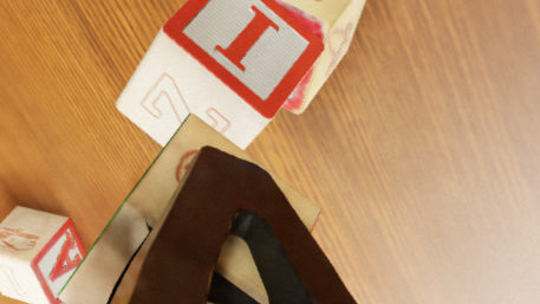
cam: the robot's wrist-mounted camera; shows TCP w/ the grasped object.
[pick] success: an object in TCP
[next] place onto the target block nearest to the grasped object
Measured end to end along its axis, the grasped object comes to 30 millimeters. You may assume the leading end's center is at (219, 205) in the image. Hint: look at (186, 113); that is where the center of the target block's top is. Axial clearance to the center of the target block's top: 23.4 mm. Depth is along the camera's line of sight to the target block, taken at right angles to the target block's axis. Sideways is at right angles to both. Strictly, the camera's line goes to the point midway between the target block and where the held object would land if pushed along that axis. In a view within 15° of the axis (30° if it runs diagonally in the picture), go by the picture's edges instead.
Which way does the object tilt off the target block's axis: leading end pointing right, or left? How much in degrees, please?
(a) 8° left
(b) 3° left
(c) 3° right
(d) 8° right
b
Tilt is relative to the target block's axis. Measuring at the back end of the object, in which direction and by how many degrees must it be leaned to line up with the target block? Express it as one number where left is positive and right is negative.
+3°
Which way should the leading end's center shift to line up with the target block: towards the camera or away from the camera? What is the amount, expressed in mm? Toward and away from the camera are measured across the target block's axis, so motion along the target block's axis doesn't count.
Away, 12.7 mm
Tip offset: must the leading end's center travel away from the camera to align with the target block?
Yes
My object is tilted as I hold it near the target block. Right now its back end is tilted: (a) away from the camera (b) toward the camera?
b
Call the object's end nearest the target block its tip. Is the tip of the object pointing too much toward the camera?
No
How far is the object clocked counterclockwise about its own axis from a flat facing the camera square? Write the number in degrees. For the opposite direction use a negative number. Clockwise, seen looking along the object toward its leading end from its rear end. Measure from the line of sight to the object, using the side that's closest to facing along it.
-7
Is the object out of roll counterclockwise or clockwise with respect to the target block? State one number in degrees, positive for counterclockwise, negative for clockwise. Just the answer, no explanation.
2
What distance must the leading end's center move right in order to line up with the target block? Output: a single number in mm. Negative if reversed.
-17.1
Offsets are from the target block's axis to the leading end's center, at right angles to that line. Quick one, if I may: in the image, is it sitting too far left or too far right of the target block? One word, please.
right
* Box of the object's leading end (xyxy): [123, 107, 324, 290]
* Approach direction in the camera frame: [0.48, -0.67, 0.56]
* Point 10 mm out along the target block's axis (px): (163, 141)
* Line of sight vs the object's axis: 40°
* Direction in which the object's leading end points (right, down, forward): [0.33, -0.59, 0.74]
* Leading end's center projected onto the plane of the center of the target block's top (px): (272, 133)
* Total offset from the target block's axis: 21.2 mm
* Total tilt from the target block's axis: 14°
